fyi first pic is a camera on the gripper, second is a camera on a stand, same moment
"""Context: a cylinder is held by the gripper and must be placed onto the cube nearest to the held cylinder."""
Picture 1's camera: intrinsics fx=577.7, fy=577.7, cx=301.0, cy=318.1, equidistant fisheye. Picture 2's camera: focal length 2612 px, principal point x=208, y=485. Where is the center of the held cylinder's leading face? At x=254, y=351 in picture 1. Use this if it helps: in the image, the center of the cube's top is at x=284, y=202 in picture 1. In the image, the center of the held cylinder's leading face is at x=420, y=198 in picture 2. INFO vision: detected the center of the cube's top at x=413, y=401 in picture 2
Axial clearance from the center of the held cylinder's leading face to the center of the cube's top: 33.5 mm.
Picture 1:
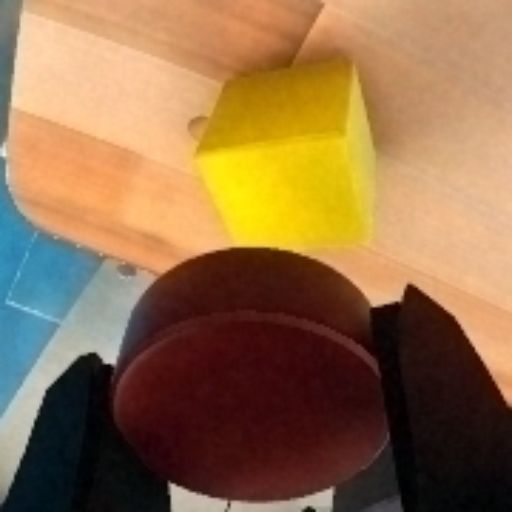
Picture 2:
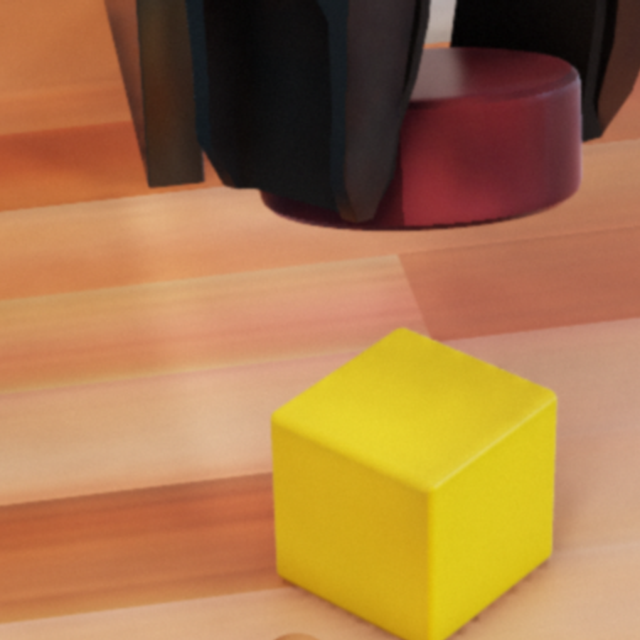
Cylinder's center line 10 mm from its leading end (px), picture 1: x=253, y=395

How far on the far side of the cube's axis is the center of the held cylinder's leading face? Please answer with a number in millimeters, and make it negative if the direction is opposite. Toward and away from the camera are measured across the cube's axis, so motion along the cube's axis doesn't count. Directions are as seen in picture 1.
2.1

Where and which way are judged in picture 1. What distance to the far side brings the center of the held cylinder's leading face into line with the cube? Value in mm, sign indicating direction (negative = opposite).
-2.1
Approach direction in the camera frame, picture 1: [0.12, -0.81, 0.58]
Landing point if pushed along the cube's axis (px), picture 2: x=421, y=408
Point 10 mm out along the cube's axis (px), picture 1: x=277, y=238
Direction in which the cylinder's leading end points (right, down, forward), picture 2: [0.06, 0.95, 0.31]
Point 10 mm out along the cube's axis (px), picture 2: x=412, y=341

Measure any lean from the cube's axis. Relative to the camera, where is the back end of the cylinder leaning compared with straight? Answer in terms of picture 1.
Toward the camera

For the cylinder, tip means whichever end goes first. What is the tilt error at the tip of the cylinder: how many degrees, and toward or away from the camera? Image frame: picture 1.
16° away from the camera
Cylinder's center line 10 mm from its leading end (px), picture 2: x=417, y=122
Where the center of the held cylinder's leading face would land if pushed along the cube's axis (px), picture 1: x=284, y=209

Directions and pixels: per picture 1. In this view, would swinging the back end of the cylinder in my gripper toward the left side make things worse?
No

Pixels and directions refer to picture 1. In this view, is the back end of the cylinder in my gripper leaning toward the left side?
No

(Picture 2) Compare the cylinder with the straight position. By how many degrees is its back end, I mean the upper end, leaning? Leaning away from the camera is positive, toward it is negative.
+17°

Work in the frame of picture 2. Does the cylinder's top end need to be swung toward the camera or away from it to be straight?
The top end needs to be swung toward the camera.

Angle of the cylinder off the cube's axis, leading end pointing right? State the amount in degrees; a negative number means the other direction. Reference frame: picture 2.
2

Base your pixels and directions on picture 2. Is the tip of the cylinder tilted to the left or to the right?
The tip is tilted to the right.
